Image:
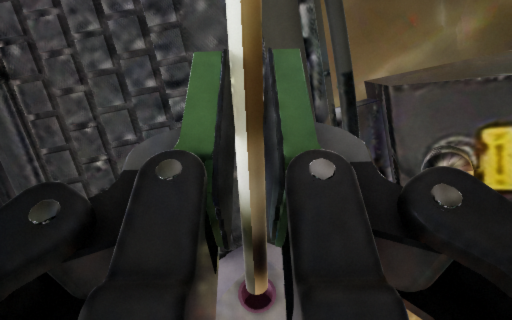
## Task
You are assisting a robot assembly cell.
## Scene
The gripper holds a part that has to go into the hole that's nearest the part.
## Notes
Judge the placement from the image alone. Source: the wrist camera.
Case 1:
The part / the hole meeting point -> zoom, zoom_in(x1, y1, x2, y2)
zoom_in(190, 200, 310, 320)
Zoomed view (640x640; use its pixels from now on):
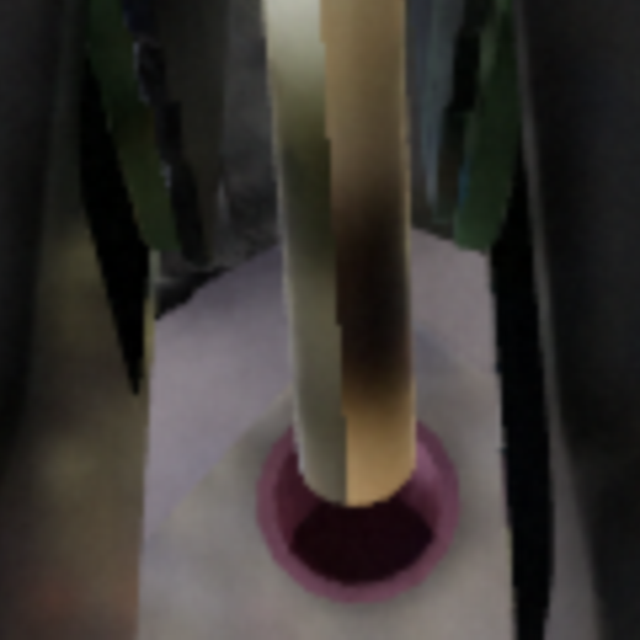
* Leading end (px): [357, 456]
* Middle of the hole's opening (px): [358, 497]
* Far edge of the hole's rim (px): [352, 415]
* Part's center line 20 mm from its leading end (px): [347, 261]
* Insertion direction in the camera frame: [0.03, 0.69, 0.73]
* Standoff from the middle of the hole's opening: 7.8 mm
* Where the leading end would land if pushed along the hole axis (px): [360, 497]
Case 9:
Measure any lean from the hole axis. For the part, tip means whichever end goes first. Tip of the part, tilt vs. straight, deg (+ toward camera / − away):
17°
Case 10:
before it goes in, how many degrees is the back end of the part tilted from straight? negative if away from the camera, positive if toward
-17°
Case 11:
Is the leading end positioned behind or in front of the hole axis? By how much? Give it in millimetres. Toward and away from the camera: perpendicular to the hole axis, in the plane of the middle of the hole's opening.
0.0 mm
